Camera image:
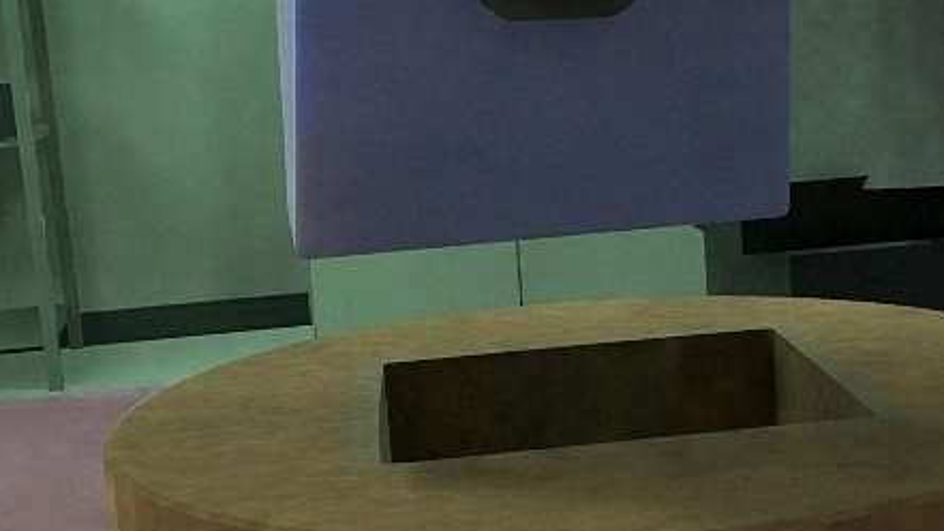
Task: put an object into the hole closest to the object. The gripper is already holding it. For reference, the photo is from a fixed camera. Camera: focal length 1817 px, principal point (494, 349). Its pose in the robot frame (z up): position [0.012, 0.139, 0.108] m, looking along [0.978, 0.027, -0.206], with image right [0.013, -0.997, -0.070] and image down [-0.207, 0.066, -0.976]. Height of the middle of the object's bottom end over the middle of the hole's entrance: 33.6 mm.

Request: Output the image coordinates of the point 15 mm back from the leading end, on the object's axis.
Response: (508, 97)
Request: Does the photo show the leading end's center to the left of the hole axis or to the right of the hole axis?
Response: Left
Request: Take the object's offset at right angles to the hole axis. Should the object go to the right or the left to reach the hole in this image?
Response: The right
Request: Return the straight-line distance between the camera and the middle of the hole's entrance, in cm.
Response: 29.8 cm
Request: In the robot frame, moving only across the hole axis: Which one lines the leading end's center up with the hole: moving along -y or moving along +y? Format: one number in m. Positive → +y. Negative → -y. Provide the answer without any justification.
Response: -0.0123
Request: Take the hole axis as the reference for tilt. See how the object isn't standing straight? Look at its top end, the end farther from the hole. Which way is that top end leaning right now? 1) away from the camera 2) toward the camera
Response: 2
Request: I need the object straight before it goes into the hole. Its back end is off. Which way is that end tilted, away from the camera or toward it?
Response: Toward the camera.
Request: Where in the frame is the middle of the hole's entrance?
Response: (600, 388)
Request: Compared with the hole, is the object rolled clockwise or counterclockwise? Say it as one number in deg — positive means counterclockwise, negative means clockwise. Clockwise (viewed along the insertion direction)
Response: 4
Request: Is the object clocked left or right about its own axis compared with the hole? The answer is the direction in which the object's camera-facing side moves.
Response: Right
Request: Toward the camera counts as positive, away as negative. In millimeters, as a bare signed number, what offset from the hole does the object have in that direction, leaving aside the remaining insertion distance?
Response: 3.1
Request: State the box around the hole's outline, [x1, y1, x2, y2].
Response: [373, 327, 883, 464]
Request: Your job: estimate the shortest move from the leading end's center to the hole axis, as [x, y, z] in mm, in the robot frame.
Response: [3.0, -12.3, 0.0]
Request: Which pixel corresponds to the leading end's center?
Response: (512, 191)
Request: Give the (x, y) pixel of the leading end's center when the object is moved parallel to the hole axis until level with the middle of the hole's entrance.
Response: (526, 397)
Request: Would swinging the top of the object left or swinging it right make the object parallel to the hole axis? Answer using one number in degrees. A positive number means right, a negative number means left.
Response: -2
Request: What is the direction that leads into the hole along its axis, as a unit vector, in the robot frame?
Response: [0.00, 0.00, -1.00]
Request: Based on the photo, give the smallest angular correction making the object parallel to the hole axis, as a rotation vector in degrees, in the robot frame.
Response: [-1, 5, 0]
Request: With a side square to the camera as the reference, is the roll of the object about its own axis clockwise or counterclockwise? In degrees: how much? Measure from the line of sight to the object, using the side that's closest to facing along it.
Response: 9° counterclockwise
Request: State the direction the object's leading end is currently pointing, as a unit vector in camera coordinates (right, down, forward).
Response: [0.05, 0.95, 0.30]
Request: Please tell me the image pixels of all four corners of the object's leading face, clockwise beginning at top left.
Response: (275, 166), (677, 136), (798, 221), (297, 262)
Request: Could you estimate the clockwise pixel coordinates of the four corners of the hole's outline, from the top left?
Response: (373, 362), (772, 327), (883, 419), (380, 464)
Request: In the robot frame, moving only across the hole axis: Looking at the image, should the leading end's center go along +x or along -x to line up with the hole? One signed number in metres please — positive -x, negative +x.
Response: -0.0030
